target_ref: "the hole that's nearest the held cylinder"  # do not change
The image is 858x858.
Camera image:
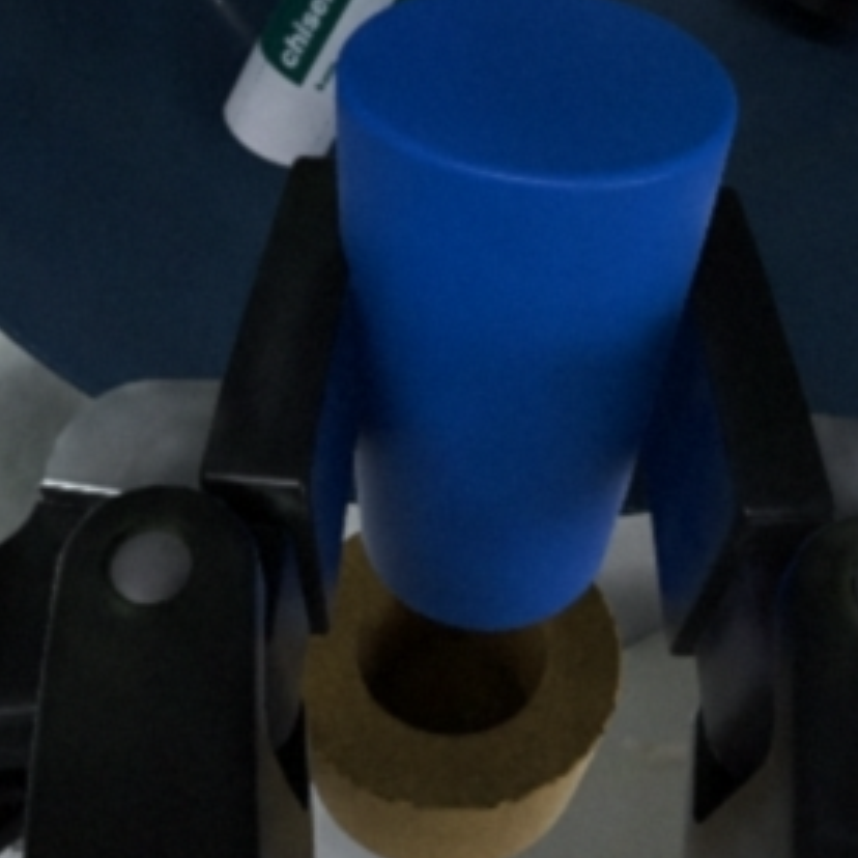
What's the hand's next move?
Shift the held cylinder 2.9 mm to the left and 5.4 mm away from the viewer. Then push it straight in.
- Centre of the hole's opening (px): (451, 648)
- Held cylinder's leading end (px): (485, 521)
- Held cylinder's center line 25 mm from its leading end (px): (501, 385)
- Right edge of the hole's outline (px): (546, 656)
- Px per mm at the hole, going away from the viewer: 5.3
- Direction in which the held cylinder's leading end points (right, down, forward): [-0.08, 0.76, 0.65]
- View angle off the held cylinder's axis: 32°
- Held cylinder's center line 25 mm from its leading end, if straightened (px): (501, 379)
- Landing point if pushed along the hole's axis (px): (466, 679)
